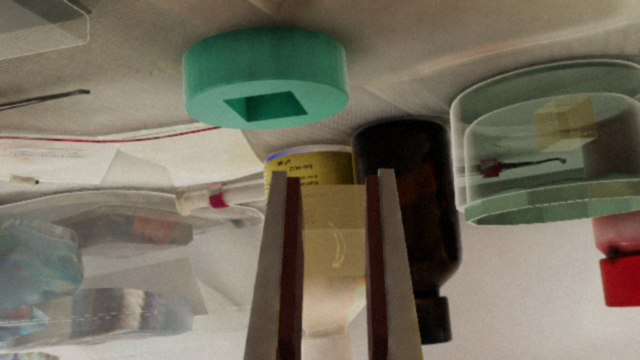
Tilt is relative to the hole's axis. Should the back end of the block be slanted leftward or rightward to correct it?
It should be slanted rightward.
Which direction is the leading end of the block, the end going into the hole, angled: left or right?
right
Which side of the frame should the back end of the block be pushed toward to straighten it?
Right
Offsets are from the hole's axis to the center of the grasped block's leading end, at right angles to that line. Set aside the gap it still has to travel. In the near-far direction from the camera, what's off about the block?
It's too near the camera.
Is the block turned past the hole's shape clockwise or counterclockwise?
clockwise
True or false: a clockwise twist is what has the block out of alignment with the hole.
True
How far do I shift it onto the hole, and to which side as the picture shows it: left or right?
15.7 mm to the left
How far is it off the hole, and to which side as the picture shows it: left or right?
15.7 mm to the right
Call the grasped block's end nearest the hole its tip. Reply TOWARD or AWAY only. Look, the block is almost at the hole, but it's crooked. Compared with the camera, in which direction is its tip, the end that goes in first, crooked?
AWAY
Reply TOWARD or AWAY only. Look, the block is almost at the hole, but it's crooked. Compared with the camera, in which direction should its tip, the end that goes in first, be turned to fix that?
TOWARD
